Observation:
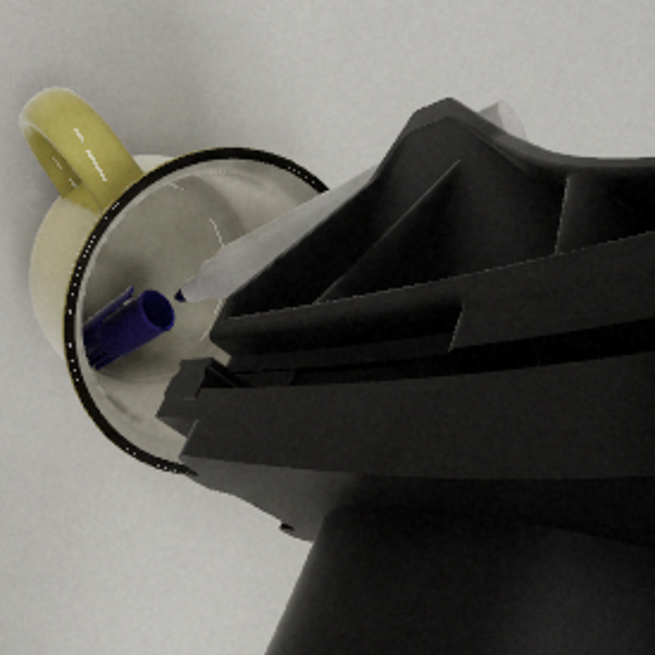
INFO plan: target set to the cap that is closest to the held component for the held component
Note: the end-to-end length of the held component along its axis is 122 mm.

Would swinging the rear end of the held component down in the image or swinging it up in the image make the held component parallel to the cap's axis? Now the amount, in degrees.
5° up
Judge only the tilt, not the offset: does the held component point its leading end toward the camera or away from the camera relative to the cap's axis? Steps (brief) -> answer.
If it were straight, the held component would be seen about 51° from end-on
It's seen about 42° from end-on
Its rear end leans 51 - 42 = 9° toward the camera, so its leading end points away from the camera
=> Away
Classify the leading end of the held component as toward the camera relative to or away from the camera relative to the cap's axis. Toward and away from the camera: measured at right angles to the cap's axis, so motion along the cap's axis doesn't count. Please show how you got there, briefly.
Leading end at [176, 298], cap at [157, 309]
Gap along the axis ≈ 13.1 mm
Pushed straight in, it lands at [150, 315]
Its miss has a component of 8.7 px toward the camera
Scale that way ≈ 1.97 px/mm
Offset = 8.7 / 1.97 = 4.4 mm
=> Toward
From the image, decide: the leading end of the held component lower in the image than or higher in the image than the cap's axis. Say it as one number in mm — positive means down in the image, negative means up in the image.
0.3
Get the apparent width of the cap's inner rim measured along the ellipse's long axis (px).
39
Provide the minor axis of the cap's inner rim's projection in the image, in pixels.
25
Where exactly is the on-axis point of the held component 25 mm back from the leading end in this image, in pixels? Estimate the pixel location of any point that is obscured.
[226, 273]
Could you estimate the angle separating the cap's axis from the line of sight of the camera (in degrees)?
49
